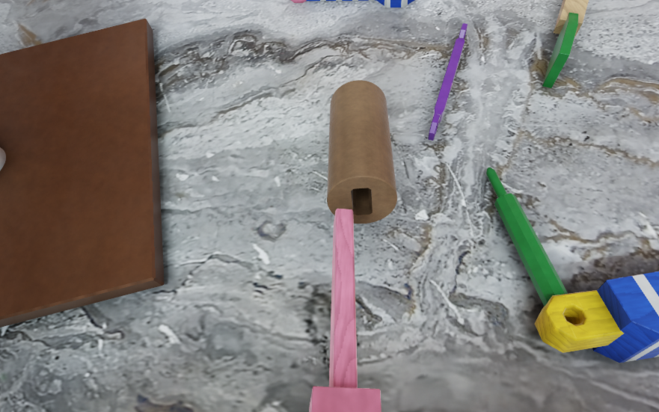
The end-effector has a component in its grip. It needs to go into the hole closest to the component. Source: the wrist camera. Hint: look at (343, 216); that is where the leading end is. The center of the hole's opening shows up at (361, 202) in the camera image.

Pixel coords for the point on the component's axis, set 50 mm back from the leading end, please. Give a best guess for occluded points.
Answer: (342, 358)
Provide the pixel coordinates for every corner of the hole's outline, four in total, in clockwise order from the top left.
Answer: (350, 189), (371, 187), (372, 214), (353, 215)
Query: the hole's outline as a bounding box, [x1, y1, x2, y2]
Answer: [350, 187, 372, 215]
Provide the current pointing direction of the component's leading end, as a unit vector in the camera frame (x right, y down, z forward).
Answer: [0.02, -0.80, 0.59]
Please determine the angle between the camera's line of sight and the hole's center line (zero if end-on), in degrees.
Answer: 48 deg
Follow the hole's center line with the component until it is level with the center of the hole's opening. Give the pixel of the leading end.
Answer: (343, 198)
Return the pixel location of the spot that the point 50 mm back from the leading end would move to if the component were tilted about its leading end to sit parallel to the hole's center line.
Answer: (343, 358)
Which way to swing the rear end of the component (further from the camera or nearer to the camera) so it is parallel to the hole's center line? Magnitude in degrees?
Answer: 0 deg
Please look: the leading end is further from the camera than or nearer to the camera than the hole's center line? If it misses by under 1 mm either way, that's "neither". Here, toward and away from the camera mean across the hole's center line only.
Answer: Nearer
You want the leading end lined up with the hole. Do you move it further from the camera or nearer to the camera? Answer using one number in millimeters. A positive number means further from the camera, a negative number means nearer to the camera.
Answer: 2.4
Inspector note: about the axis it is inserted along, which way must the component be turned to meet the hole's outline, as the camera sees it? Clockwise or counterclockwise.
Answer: counterclockwise
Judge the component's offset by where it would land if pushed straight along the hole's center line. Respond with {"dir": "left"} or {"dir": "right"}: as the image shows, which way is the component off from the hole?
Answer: {"dir": "left"}
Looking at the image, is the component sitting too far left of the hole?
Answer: Yes
